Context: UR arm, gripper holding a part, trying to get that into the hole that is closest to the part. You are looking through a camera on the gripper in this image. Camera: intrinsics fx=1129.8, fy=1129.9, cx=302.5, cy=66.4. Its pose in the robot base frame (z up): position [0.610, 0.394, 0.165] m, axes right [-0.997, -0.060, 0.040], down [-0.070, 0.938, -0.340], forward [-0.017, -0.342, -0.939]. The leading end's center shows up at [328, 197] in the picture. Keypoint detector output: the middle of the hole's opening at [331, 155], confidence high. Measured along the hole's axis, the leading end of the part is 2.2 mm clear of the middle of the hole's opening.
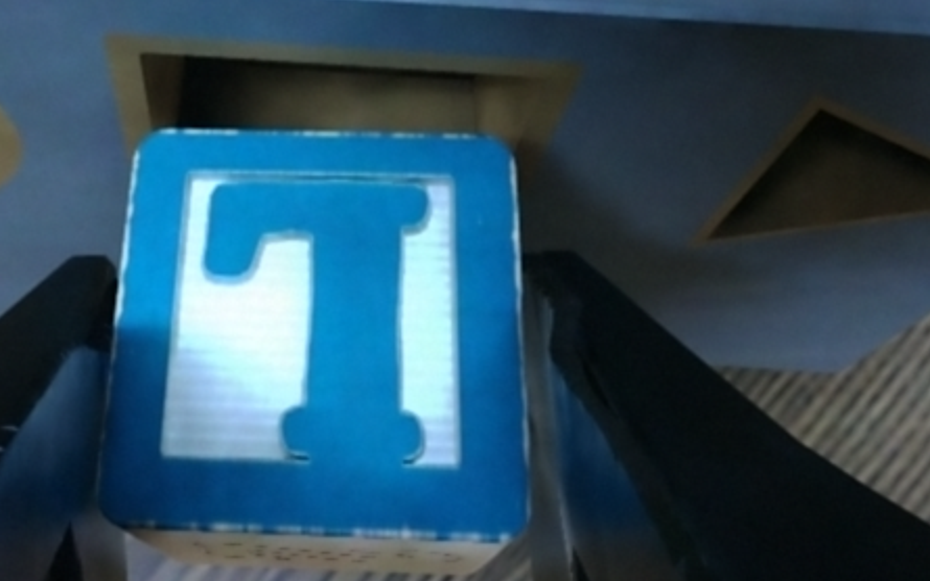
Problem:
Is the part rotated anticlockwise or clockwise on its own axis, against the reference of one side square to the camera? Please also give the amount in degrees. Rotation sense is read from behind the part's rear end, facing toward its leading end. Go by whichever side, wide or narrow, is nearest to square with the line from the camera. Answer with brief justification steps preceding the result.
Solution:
Across its leading end, its midline runs from [168, 194] to [491, 200]
Square to the camera, that would run from [167, 191] to [490, 203]
So it's rolled about 2° anticlockwise
Final answer: 2° anticlockwise

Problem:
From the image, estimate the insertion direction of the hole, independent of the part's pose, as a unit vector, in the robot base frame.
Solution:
[0.00, -0.98, -0.20]

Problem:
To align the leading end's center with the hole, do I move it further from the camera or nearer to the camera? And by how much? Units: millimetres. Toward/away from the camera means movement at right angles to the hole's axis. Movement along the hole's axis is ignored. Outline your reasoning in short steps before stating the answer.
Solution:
Leading end at [328, 197], hole at [331, 155]
Gap along the axis ≈ 2.2 mm
Pushed straight in, it lands at [329, 175]
Its miss has a component of 20.2 px further from the camera
Scale that way ≈ 4.88 px/mm
Offset = 20.2 / 4.88 = 4.1 mm
Final answer: 4.1 mm nearer

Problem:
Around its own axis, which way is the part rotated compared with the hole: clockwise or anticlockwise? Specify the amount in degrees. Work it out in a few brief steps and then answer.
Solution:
Across its leading end, its midline runs from [168, 194] to [491, 200]
Matched to the hole, that would run from [166, 189] to [489, 205]
So it's rolled about 5° anticlockwise
Final answer: 5° anticlockwise

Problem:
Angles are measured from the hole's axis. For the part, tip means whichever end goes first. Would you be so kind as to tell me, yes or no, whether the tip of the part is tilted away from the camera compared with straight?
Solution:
No

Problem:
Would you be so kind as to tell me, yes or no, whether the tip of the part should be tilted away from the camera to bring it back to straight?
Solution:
Yes

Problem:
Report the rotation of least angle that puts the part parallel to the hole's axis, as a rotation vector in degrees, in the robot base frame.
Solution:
[3, 0, -1]

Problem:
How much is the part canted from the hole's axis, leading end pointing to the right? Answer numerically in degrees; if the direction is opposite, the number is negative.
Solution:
-1

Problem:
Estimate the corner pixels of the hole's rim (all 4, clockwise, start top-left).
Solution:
[138, 52], [546, 77], [478, 234], [165, 215]

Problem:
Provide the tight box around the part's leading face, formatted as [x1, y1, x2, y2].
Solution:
[140, 125, 510, 253]

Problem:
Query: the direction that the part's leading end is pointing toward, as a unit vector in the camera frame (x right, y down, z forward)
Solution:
[0.04, -0.88, 0.47]

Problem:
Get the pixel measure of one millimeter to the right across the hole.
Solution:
11.1
